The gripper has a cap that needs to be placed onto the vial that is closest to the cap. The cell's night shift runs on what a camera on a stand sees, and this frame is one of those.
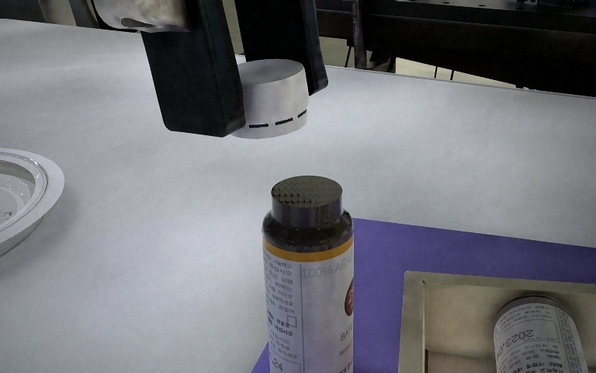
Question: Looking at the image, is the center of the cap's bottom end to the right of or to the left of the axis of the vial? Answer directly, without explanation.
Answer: Left
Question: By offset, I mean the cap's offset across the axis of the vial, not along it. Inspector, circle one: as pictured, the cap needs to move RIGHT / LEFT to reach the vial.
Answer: Right
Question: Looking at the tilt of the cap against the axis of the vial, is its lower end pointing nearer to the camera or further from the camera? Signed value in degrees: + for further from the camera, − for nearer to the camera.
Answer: -0.8
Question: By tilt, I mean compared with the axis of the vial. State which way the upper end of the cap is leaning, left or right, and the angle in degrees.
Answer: Left, 4.2 degrees
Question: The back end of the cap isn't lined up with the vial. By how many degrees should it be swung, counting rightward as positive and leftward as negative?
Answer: +4.2°
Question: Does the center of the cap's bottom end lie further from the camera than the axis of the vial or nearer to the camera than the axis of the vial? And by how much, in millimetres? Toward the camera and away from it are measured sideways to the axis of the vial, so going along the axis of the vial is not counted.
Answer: Further, 3.5 mm
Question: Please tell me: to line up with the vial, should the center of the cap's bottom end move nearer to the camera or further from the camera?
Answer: Nearer
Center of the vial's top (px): [306, 190]
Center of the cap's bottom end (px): [267, 123]
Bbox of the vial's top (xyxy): [271, 175, 342, 207]
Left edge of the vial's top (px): [270, 192]
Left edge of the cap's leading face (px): [225, 128]
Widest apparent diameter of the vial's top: 72 px
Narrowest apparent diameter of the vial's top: 32 px
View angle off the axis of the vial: 63.5°
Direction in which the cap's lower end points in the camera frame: [0.11, 0.90, 0.43]
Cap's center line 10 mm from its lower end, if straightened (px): [264, 84]
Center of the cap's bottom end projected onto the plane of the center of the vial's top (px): [271, 186]
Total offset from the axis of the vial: 9.7 mm
